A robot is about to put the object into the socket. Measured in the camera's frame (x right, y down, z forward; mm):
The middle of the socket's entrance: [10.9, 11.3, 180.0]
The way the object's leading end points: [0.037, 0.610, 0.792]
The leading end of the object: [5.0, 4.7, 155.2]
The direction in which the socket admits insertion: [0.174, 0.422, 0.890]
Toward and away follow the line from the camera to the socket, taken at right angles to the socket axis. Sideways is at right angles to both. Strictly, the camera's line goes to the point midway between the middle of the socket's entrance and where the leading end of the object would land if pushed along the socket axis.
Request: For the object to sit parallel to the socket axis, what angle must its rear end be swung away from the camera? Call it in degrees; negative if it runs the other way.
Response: -10

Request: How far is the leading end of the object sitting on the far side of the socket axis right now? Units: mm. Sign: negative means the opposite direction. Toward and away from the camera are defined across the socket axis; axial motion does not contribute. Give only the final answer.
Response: -3.9

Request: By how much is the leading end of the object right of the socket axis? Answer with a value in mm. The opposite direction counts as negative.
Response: -2.7

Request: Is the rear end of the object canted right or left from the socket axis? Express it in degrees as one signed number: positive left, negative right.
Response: -11
